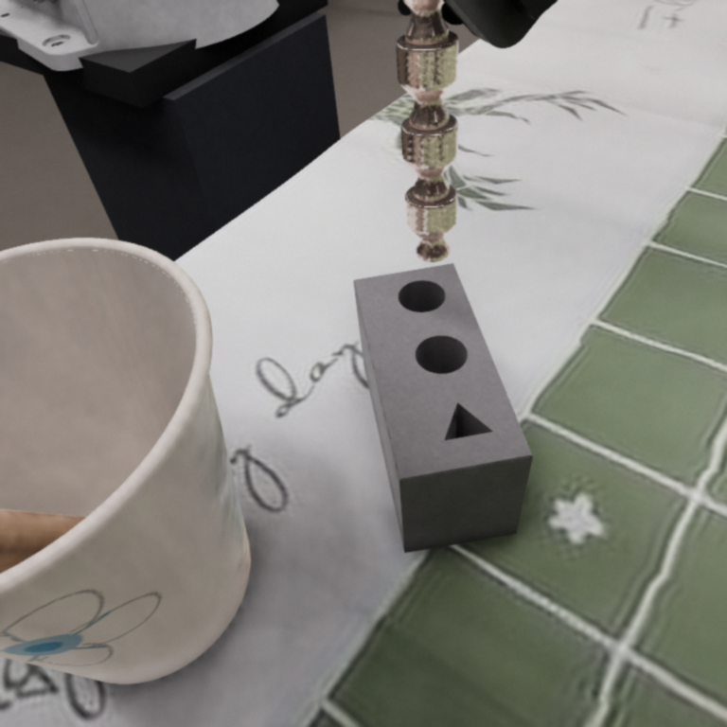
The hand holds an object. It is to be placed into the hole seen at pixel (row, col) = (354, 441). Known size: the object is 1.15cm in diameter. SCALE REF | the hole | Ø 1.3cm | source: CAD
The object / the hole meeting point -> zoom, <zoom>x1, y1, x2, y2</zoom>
<zoom>230, 80, 640, 490</zoom>
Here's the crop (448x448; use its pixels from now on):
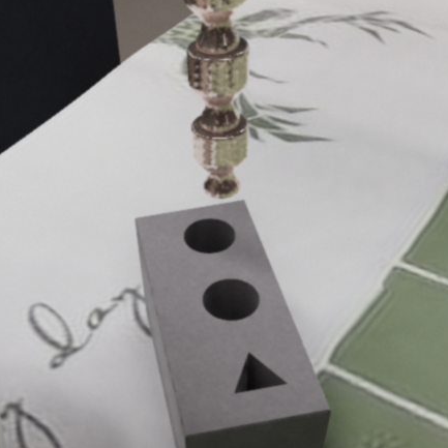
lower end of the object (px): (221, 189)
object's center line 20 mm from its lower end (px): (219, 103)
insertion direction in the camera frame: [0.08, 0.67, 0.74]
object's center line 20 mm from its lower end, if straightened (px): (221, 107)
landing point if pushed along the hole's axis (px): (221, 263)

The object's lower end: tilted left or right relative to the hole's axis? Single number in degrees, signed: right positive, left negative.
1

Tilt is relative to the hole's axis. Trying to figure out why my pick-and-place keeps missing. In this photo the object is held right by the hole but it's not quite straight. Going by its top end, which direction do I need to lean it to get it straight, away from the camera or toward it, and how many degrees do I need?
Toward the camera, 4°

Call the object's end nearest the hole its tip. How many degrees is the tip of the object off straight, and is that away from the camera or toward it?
4°, toward the camera

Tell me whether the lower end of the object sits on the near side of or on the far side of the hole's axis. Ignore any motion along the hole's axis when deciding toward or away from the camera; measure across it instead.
far side

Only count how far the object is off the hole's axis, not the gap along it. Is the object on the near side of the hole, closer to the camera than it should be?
No
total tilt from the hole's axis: 4°
